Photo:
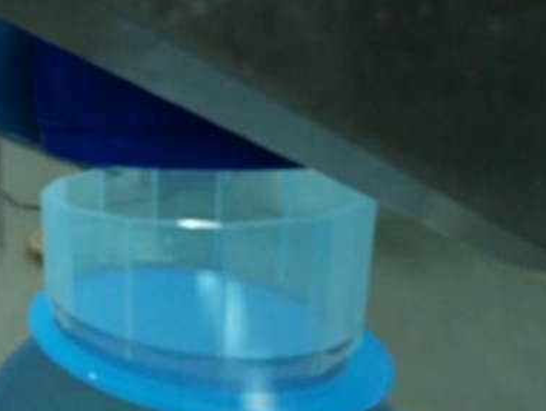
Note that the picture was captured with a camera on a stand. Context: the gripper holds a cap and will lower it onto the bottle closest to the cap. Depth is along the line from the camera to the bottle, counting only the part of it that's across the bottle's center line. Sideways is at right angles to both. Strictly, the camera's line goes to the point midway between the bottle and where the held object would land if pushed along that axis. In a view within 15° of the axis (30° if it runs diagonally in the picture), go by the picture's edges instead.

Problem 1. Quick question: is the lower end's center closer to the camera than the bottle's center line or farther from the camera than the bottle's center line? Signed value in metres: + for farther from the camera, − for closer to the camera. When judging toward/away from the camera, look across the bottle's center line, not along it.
-0.0014
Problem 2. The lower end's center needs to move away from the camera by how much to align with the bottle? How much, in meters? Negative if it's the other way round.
0.0014
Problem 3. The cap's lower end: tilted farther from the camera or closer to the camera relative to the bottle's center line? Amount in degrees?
1° closer
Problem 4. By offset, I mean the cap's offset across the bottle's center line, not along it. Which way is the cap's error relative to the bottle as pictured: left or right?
Right
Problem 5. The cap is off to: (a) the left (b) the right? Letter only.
b
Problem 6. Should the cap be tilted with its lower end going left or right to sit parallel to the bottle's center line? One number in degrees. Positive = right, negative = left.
1
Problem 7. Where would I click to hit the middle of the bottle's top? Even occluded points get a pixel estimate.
(182, 187)
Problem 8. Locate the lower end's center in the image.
(210, 143)
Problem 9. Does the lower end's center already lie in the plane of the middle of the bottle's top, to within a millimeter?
no
